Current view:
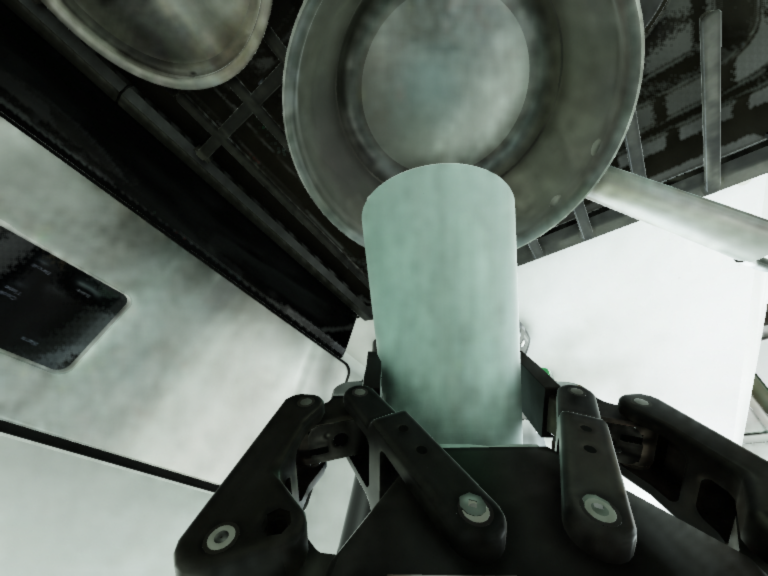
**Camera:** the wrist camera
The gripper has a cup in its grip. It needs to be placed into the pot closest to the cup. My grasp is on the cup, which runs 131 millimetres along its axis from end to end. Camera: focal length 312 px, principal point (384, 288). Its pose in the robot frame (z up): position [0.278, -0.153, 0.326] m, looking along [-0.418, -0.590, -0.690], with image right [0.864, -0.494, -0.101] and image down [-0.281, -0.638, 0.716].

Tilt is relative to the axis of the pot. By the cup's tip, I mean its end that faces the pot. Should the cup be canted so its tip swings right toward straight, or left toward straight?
Right

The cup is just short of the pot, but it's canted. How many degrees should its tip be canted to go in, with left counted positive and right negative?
-2°

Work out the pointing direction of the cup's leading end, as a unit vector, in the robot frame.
[0.09, 0.34, -0.94]

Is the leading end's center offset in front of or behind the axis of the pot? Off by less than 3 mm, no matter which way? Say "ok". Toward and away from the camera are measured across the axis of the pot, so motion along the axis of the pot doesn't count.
Behind

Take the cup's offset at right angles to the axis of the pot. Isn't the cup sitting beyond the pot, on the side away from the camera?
Yes

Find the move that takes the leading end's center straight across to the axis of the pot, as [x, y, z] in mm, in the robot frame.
[17.9, 26.6, 0.0]

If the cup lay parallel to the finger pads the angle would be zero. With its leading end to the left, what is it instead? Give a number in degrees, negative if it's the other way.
0

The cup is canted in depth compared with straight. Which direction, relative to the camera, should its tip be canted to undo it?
Away from the camera

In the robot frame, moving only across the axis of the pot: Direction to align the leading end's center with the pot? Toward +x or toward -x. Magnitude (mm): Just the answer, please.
17.9 mm +x

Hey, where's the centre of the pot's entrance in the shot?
(444, 146)

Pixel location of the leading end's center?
(435, 219)

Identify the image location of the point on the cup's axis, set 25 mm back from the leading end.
(438, 255)

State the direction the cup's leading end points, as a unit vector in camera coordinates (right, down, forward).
[0.00, -0.91, 0.41]

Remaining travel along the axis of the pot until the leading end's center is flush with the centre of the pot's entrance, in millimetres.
28.7 mm

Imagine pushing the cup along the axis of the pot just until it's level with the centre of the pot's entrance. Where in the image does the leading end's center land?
(434, 195)

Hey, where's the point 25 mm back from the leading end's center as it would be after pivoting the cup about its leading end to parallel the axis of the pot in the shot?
(435, 245)

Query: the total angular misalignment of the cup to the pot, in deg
20
